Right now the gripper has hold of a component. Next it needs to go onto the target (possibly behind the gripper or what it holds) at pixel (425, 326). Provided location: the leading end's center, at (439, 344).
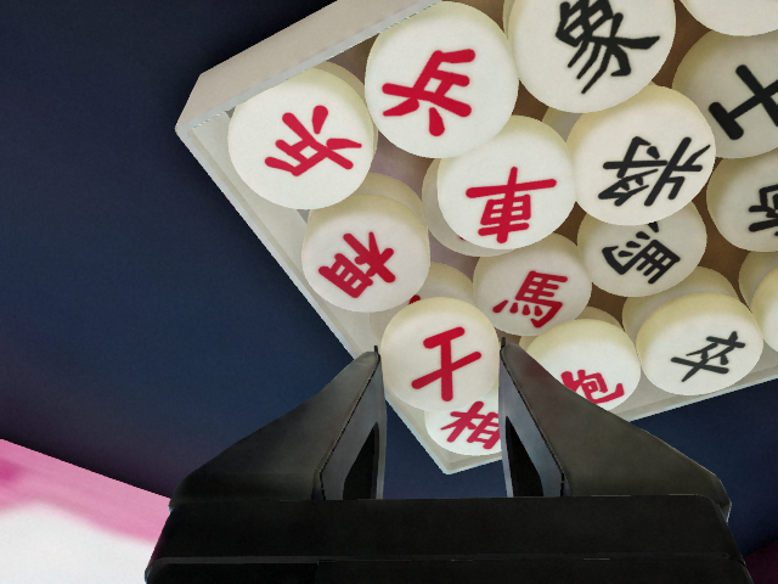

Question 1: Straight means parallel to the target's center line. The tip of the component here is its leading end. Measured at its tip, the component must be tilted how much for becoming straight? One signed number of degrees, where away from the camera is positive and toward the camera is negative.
-12.1°
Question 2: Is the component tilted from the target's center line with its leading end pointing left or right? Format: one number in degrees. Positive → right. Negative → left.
0.2
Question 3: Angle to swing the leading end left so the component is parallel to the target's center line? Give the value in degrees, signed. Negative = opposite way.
0.2
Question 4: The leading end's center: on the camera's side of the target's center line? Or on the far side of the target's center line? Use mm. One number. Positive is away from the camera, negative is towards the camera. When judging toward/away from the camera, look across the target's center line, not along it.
0
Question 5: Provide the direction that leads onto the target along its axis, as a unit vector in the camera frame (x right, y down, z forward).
[0.02, -0.65, 0.76]
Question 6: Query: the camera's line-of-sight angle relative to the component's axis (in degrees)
32.8
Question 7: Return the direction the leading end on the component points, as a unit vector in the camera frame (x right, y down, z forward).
[0.03, -0.48, 0.88]
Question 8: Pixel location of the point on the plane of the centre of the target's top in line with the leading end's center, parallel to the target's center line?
(438, 325)
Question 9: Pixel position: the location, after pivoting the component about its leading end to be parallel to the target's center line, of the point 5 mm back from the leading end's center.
(440, 360)
